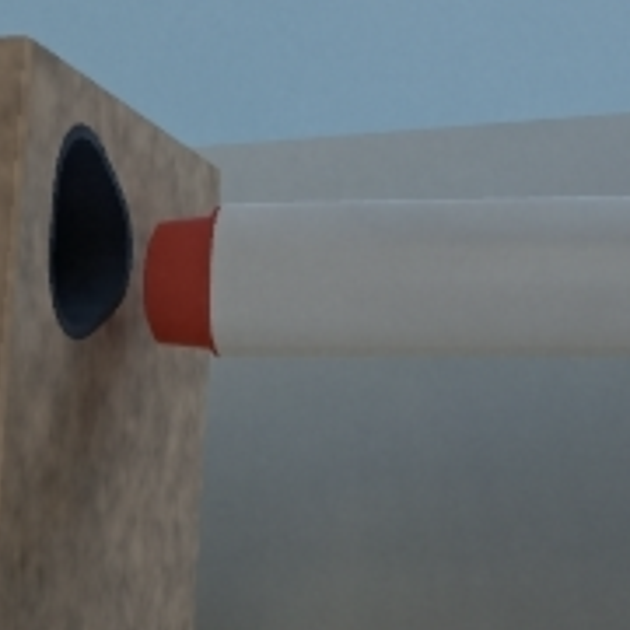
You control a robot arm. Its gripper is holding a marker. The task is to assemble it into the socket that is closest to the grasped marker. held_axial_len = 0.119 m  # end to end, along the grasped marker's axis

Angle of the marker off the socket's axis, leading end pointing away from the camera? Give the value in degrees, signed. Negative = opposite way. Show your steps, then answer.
If it were straight, the marker would be seen about 69° from end-on
It's seen about 72° from end-on
Its rear end leans 72 - 69 = 3° away from the camera, so its leading end points toward the camera
Answer: -3
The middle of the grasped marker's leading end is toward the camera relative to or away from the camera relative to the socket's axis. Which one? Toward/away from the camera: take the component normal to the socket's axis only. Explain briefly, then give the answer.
Leading end at (158, 284), socket at (89, 236)
Gap along the axis ≈ 3.9 mm
Pushed straight in, it lands at (113, 284)
Its miss has a component of 23.8 px away from the camera
Scale that way ≈ 4.85 px/mm
Offset = 23.8 / 4.85 = 4.9 mm
Answer: away
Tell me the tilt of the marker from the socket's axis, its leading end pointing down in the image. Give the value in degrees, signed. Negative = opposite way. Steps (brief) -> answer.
Leading end at (158, 284)
30 mm back along its center line: (525, 281)
If it were straight, that would be at (521, 283)
The difference has a component of 1.8 px up in the image
At about 12.93 px/mm, that's 1.8 / 12.93 = 0.1 mm
Its rear end leans asin(0.1 / 30) = 0° that way
Answer: 0
